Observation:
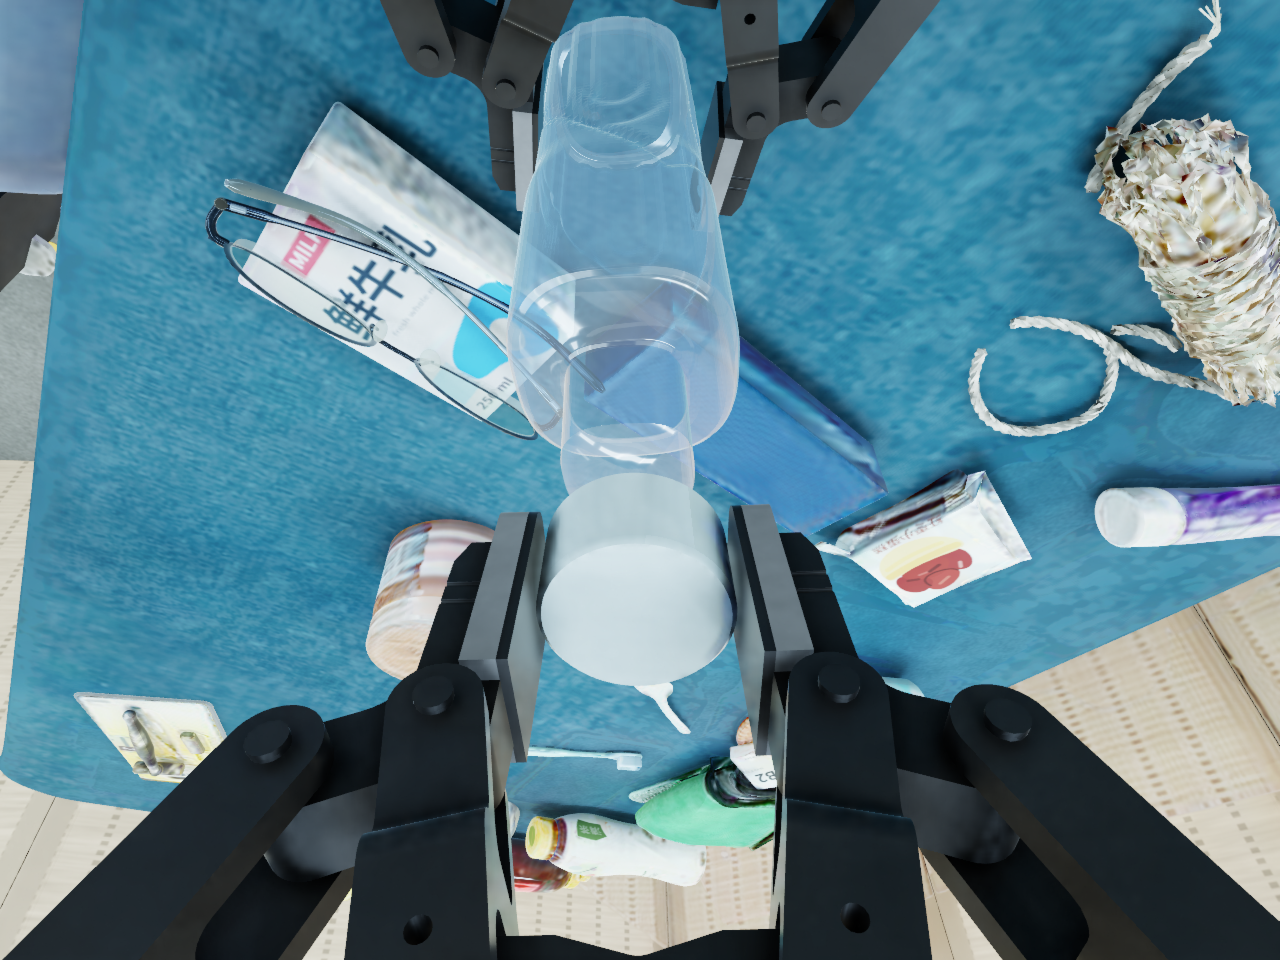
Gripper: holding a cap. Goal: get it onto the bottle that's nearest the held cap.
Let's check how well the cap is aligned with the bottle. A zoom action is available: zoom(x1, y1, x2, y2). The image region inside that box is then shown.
zoom(410, 370, 780, 740)
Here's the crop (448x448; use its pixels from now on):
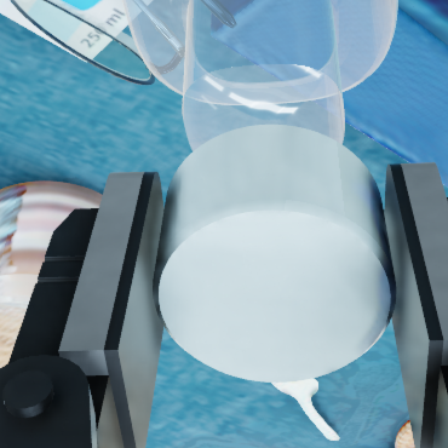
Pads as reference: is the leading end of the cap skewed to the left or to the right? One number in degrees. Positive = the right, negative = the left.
+1
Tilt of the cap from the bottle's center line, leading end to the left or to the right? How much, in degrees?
Right, 1 degree
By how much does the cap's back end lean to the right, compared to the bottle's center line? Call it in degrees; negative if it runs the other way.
-1
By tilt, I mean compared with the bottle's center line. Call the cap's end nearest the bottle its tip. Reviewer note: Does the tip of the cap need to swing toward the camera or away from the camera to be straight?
The tip needs to swing 14° toward the camera.
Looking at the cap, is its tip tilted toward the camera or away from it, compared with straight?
away
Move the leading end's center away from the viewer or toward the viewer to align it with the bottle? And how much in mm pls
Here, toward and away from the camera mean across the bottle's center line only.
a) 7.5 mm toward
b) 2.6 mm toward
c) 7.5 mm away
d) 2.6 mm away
a
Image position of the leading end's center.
(274, 217)
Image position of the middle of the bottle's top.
(264, 125)
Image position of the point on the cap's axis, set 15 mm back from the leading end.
(274, 285)
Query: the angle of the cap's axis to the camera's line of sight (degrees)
39 degrees
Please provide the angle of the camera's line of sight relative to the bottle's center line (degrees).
48 degrees
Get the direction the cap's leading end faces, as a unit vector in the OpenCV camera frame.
[0.00, -0.56, 0.83]
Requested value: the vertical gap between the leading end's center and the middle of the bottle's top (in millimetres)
12.5 mm
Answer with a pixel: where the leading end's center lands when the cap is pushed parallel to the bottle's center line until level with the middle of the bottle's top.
(272, 155)
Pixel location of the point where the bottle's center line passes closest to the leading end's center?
(266, 187)
